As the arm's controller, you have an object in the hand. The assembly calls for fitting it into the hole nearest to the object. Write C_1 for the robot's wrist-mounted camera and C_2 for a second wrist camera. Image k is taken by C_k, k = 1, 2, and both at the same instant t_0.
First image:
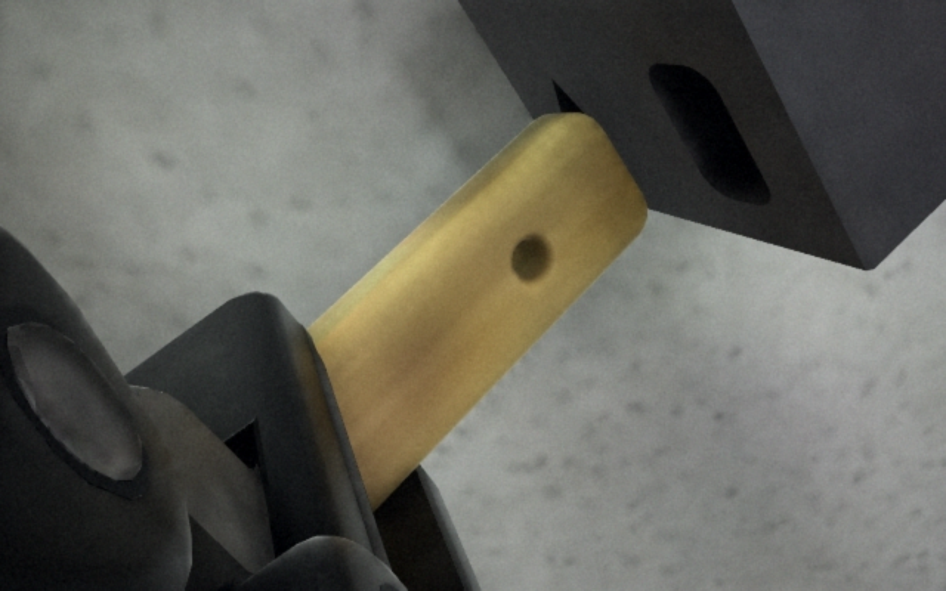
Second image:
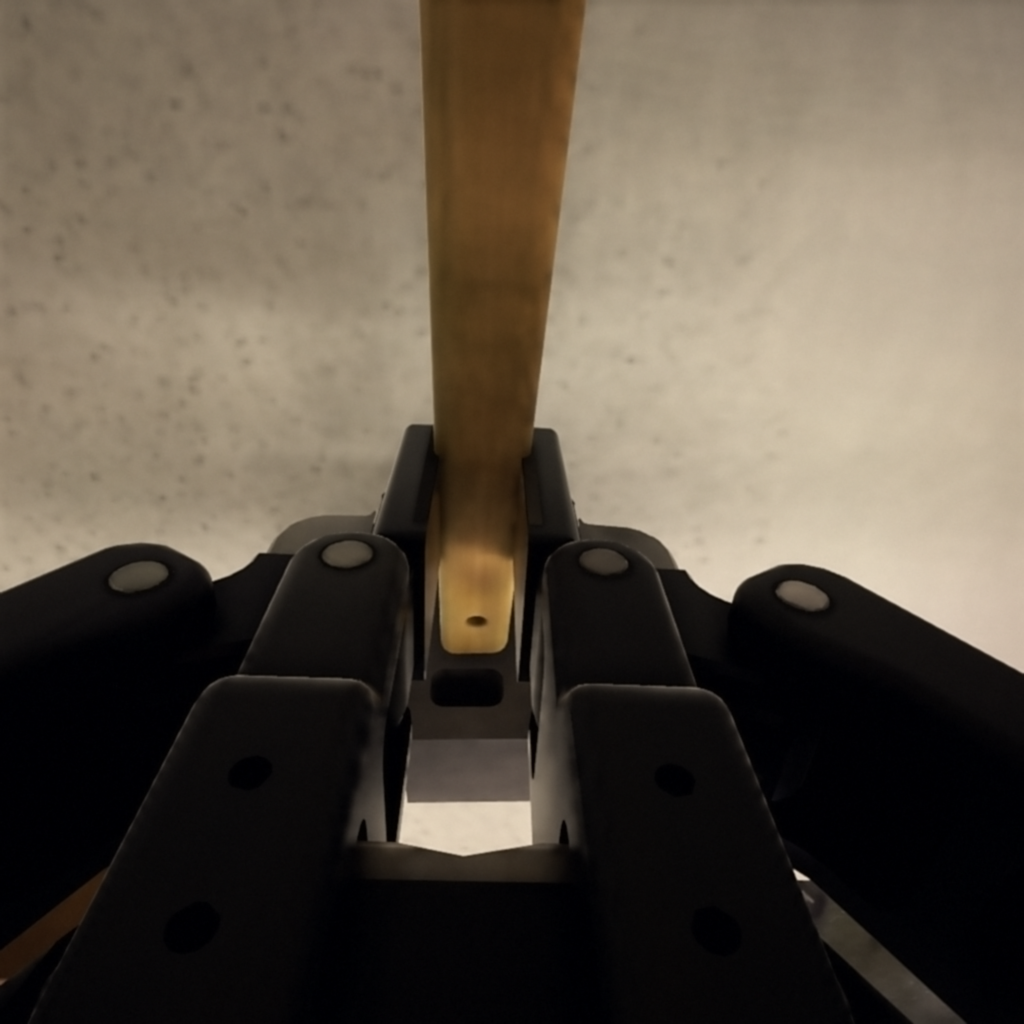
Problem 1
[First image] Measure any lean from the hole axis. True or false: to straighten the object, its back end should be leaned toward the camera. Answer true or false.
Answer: false

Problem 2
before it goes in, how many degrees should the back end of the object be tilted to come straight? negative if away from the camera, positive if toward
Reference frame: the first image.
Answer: -7°

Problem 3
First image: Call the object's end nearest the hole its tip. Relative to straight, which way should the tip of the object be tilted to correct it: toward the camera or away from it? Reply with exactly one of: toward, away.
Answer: toward

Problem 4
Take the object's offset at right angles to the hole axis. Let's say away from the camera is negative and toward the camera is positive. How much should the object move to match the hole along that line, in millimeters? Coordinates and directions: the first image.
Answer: +5.6 mm

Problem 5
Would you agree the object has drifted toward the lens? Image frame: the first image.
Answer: No

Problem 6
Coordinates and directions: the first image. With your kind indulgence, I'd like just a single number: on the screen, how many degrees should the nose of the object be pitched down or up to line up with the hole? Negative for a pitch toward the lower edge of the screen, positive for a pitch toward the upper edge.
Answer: -3°

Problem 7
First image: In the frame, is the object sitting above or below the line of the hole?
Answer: Above

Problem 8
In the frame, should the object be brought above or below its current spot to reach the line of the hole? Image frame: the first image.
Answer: Below

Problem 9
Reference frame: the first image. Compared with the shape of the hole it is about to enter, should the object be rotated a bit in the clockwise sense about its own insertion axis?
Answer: Yes

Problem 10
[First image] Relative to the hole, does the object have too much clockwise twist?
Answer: No.

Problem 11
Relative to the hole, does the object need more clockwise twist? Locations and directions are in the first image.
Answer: Yes.
